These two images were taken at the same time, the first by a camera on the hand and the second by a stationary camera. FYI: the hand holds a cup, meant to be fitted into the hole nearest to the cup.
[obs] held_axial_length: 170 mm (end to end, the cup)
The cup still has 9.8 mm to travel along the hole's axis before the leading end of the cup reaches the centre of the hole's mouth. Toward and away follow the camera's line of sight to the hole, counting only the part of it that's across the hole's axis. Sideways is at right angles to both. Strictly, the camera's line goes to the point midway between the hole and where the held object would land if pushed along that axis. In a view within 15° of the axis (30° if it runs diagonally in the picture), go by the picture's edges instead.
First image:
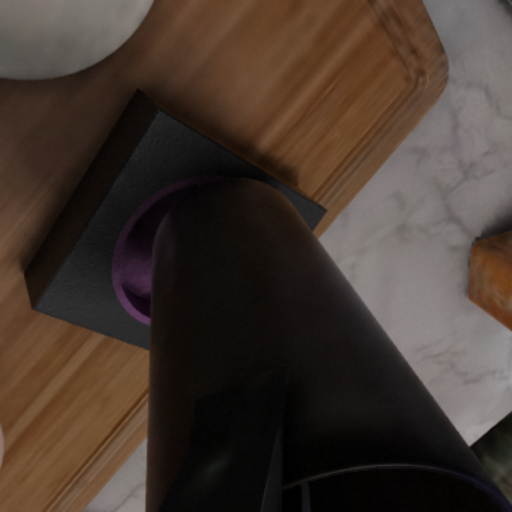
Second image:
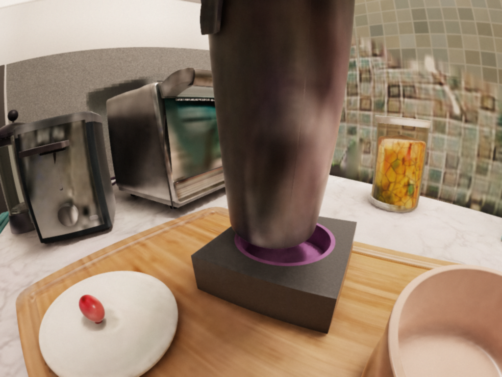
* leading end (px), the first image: (227, 247)
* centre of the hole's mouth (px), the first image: (194, 256)
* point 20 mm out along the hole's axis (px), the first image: (209, 276)
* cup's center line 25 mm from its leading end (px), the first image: (236, 275)
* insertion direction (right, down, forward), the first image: [-0.37, -0.41, 0.83]
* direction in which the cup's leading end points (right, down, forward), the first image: [-0.14, -0.44, 0.88]
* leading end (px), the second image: (272, 220)
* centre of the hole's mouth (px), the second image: (284, 236)
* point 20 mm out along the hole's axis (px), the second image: (285, 214)
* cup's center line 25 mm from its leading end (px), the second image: (274, 195)
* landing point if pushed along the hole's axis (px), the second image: (272, 230)
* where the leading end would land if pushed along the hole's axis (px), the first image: (219, 238)

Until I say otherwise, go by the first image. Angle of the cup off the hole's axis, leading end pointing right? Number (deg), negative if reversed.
12
